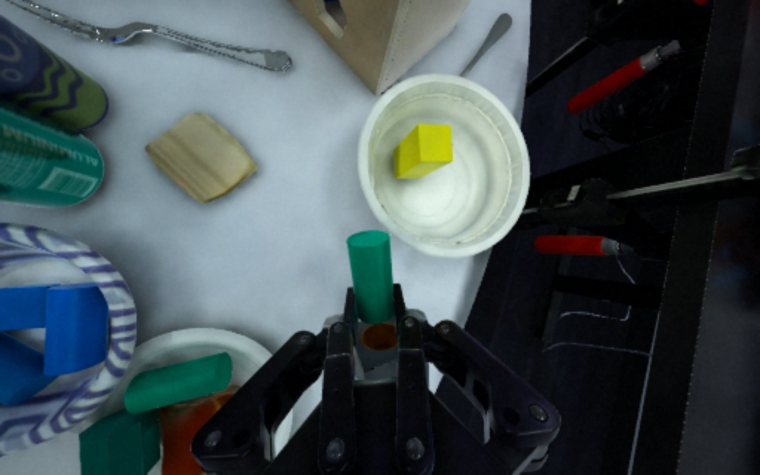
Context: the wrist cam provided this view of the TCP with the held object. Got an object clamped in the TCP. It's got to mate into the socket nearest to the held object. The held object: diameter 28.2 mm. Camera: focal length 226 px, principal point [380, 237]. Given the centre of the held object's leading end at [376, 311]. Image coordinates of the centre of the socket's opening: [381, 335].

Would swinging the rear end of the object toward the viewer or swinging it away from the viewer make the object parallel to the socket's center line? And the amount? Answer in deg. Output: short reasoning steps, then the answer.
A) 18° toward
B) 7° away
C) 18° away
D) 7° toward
If it were straight, the object would be seen about 57° from end-on
It's seen about 50° from end-on
Its rear end leans 57 - 50 = 7° toward the viewer, so its leading end points away from the viewer
So: B
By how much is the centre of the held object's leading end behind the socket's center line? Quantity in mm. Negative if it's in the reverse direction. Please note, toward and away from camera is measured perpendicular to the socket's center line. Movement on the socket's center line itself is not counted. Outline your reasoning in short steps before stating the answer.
Leading end at [376, 311], socket at [381, 335]
Gap along the axis ≈ 20.0 mm
Pushed straight in, it lands at [378, 333]
Its miss has a component of 2.2 px away from the viewer
Scale that way ≈ 0.87 px/mm
Offset = 2.2 / 0.87 = 2.5 mm
So: 2.5
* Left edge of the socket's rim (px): [362, 337]
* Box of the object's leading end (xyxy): [357, 299, 394, 324]
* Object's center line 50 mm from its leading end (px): [369, 250]
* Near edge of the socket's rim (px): [382, 349]
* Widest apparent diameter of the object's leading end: 38 px
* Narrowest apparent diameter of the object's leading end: 25 px
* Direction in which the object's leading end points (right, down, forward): [0.08, 0.92, 0.37]
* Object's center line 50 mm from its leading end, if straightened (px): [370, 247]
